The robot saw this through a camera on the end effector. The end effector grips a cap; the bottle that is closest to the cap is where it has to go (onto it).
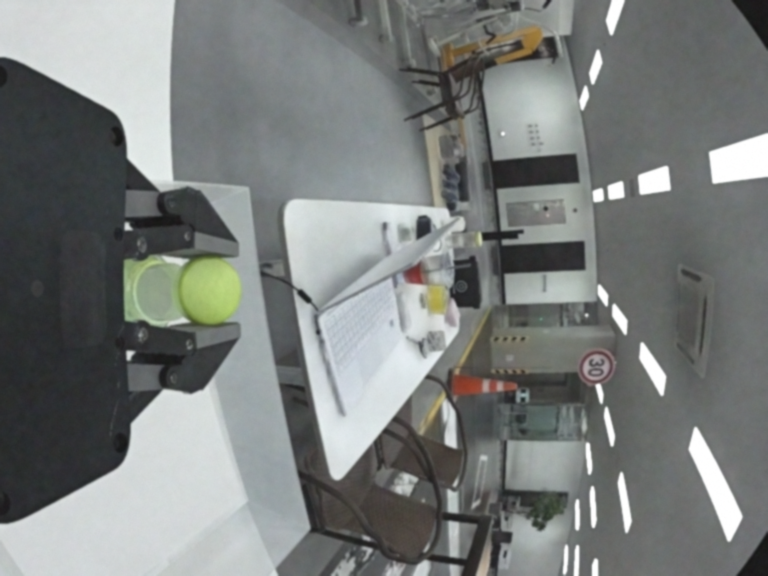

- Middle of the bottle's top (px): x=171, y=291
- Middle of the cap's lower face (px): x=202, y=290
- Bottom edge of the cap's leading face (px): x=205, y=324
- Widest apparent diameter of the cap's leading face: 67 px
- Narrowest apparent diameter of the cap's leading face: 61 px
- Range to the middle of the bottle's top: 17.3 cm
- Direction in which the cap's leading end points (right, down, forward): [-0.72, 0.02, 0.70]
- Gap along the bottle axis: 8 mm
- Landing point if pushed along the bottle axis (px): x=192, y=291
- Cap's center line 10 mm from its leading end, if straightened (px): x=216, y=289
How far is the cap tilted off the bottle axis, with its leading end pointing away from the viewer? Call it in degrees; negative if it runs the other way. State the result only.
20.8
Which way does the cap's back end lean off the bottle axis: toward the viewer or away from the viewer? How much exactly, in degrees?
Toward, 20.8 deg
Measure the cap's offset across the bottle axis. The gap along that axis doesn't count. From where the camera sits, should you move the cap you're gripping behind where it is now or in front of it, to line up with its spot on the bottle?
In front
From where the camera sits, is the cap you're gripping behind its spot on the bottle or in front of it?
Behind
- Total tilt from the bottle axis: 20.8 deg
